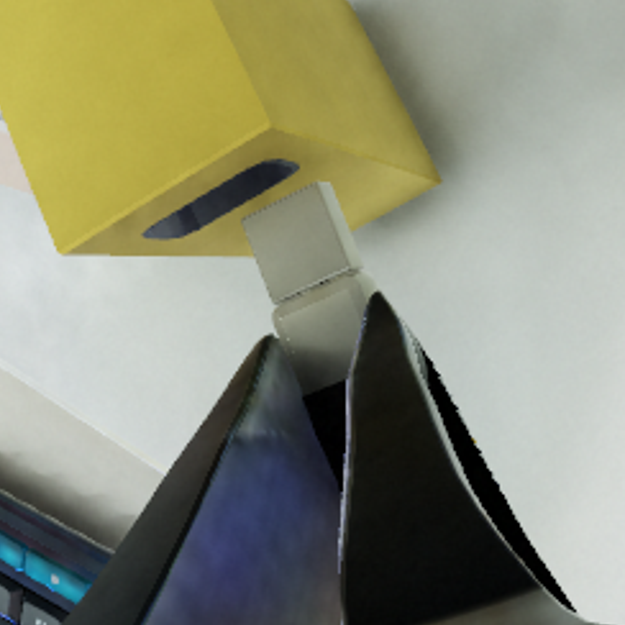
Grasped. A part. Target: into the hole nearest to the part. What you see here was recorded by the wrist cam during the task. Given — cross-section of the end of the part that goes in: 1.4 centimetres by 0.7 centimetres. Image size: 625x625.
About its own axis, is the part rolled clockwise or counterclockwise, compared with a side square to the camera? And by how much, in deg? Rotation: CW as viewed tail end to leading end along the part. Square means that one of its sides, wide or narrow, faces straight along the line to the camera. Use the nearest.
22.8 degrees counterclockwise

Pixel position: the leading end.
[284, 200]

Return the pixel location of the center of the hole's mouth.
[221, 201]

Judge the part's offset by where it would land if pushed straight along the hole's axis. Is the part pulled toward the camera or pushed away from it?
pulled

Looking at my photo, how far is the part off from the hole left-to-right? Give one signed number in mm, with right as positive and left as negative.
+8 mm

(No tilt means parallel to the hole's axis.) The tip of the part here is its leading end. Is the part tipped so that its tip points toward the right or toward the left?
Its tip points toward the right.

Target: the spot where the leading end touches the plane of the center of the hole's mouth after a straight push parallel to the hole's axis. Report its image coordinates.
[270, 170]

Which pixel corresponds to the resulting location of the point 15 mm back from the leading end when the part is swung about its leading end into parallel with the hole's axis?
[334, 305]

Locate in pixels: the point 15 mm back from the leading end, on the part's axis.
[327, 309]

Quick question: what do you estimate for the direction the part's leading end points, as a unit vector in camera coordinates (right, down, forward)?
[-0.36, -0.92, 0.11]

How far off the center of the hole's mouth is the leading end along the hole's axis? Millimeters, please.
4 mm

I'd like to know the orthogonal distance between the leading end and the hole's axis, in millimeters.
8
